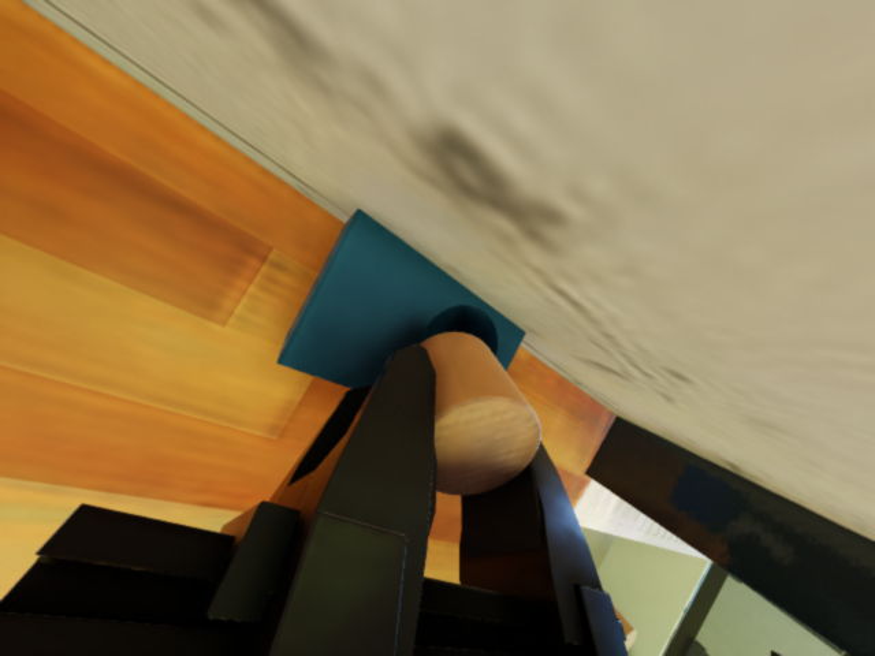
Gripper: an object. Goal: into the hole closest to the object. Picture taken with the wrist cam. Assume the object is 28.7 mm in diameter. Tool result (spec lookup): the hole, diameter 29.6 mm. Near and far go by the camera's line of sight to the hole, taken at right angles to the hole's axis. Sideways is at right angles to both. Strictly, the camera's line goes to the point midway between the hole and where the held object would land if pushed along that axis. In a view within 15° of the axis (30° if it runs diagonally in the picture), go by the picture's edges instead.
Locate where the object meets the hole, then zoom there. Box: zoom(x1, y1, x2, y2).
zoom(330, 290, 560, 520)
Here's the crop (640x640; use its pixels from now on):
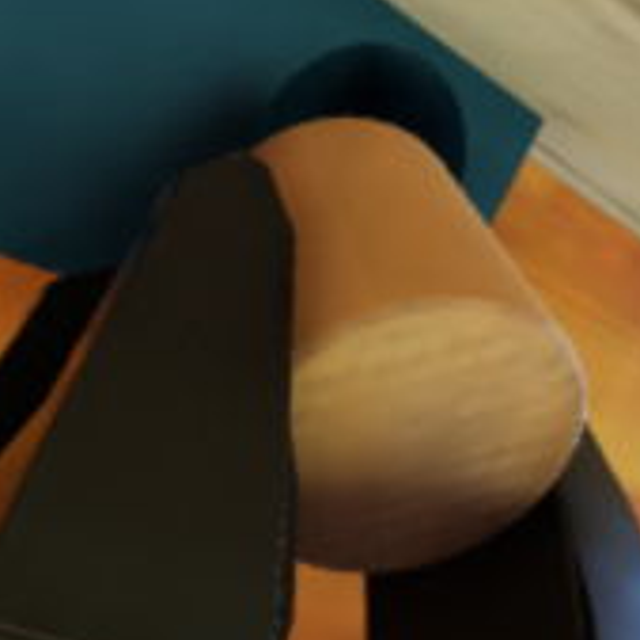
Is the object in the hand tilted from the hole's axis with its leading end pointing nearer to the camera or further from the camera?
Further
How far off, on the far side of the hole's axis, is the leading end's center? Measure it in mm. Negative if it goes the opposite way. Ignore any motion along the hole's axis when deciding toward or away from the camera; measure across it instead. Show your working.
Leading end at [330, 233], hole at [363, 167]
Gap along the axis ≈ 5.4 mm
Pushed straight in, it lands at [310, 216]
Its miss has a component of 17.8 px nearer to the camera
Scale that way ≈ 7.19 px/mm
Offset = 17.8 / 7.19 = 2.5 mm
Final answer: -2.5
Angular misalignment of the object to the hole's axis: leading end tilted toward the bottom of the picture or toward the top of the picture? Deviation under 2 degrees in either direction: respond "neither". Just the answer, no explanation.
Up
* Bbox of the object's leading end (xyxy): [200, 115, 454, 335]
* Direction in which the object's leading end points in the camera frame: [-0.18, -0.42, 0.89]
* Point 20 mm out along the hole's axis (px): [465, 225]
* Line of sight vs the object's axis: 37 degrees
